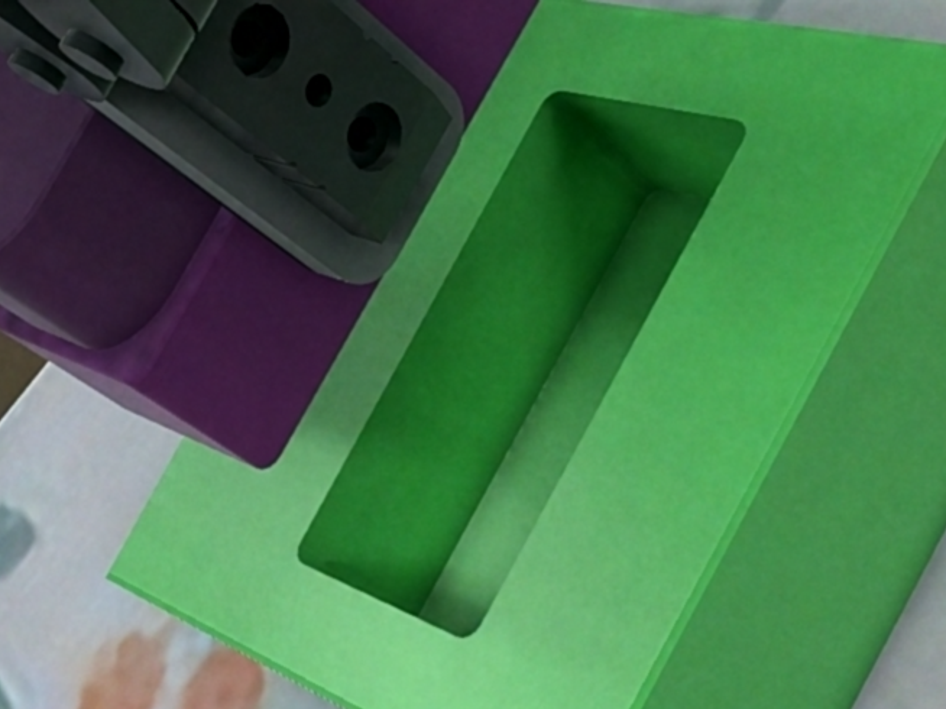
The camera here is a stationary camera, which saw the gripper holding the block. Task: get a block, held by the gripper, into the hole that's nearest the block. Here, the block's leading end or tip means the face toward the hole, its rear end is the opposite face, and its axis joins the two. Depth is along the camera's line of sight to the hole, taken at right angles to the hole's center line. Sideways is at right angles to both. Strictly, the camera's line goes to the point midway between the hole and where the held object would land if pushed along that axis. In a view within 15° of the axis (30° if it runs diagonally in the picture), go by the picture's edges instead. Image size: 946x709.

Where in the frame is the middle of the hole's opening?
(512, 349)
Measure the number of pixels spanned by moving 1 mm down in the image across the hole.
9.0
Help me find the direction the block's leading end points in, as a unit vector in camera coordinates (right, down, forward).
[0.64, 0.41, 0.65]
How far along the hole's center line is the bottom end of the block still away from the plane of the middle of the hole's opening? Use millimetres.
24.2 mm
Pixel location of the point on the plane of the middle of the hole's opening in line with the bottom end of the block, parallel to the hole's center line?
(465, 295)
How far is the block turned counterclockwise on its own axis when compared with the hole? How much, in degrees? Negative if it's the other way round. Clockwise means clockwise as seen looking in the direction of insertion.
-1
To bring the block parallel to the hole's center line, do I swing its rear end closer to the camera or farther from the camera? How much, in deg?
closer, 1°
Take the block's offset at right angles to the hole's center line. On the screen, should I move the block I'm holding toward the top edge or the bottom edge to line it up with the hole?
bottom
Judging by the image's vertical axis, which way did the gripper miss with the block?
Up
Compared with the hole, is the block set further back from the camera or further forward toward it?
Further back
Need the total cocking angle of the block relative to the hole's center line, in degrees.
1°
